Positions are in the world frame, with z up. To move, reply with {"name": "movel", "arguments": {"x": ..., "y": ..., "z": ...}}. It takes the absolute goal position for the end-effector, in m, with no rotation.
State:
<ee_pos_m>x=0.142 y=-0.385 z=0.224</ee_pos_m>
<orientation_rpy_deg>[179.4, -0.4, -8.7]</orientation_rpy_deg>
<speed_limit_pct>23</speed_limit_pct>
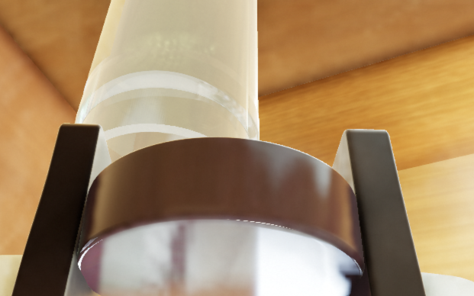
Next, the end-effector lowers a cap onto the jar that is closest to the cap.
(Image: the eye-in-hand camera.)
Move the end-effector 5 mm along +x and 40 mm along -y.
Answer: {"name": "movel", "arguments": {"x": 0.147, "y": -0.425, "z": 0.224}}
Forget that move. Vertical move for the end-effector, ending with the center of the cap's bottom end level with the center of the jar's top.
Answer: {"name": "movel", "arguments": {"x": 0.142, "y": -0.385, "z": 0.208}}
